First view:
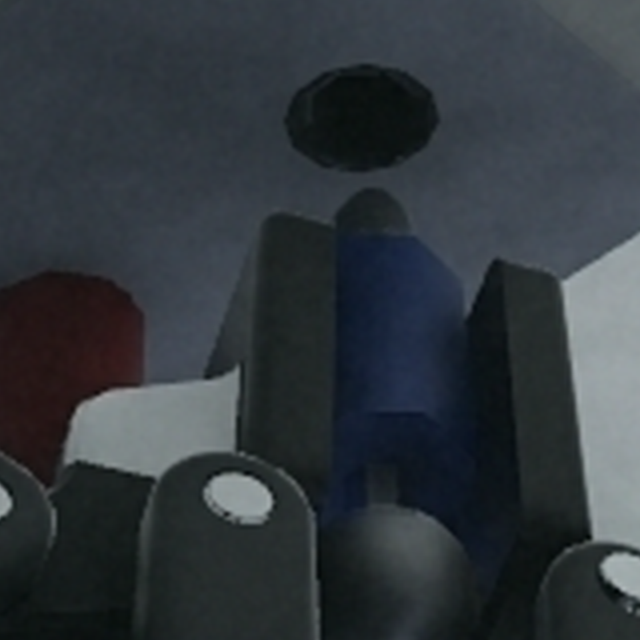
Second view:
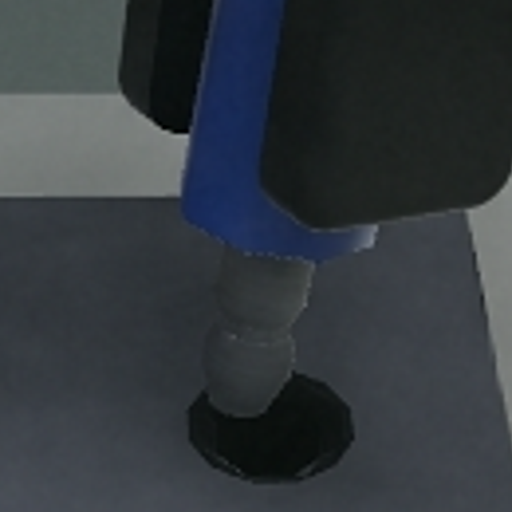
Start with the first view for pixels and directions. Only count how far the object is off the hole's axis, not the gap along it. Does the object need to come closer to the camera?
Yes.

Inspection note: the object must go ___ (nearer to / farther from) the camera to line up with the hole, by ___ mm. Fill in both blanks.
Nearer to, 5.8 mm

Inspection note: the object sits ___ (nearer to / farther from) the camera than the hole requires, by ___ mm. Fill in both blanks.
Farther from, 5.8 mm

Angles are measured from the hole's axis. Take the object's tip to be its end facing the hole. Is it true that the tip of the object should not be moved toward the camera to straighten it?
No

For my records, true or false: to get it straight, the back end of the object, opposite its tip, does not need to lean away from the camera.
False

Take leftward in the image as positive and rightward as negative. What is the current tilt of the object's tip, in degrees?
-2°
